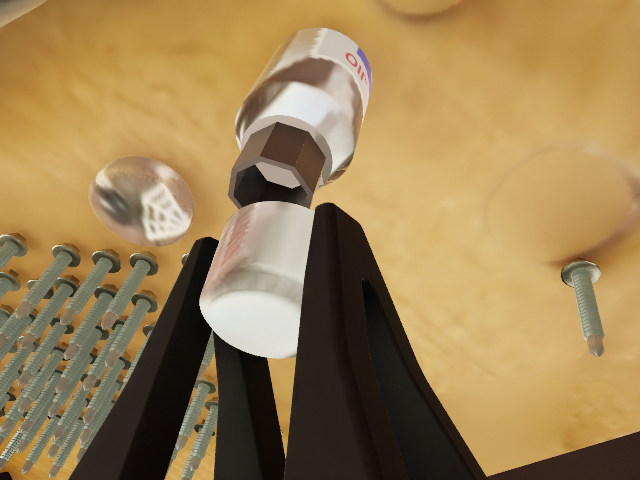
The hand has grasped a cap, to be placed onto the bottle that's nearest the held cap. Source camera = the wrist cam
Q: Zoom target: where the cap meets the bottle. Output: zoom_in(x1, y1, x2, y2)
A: zoom_in(140, 80, 440, 380)
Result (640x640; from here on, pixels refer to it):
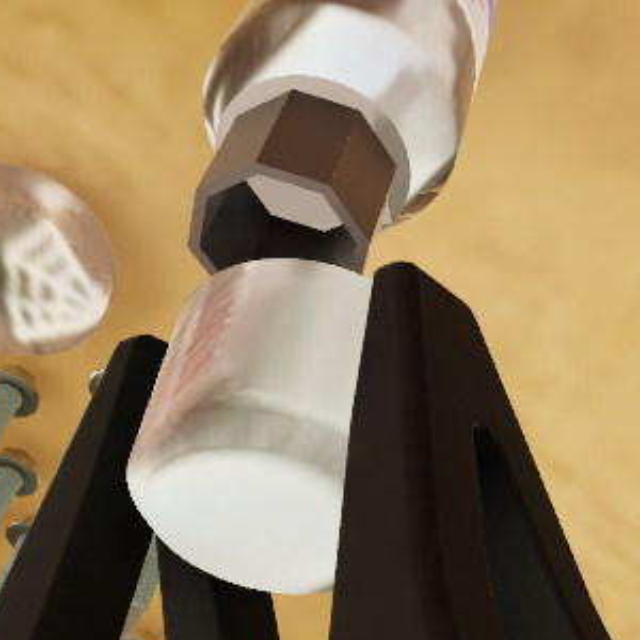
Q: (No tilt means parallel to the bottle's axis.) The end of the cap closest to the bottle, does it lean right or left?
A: It leans left.
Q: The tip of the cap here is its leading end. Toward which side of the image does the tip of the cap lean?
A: Left
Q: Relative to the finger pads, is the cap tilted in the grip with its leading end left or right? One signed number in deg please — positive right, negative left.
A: 1.0
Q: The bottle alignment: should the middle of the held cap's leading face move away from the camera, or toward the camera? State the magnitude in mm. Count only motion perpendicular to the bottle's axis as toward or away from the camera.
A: away, 4.5 mm
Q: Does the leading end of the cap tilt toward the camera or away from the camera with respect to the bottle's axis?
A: toward
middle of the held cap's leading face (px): [310, 357]
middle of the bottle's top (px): [276, 245]
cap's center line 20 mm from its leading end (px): [264, 521]
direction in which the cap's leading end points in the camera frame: [0.16, -0.72, 0.68]
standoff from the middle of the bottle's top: 19.6 mm
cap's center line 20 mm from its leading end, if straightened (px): [256, 506]
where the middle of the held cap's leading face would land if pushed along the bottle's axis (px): [352, 242]
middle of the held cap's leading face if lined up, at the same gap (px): [226, 358]
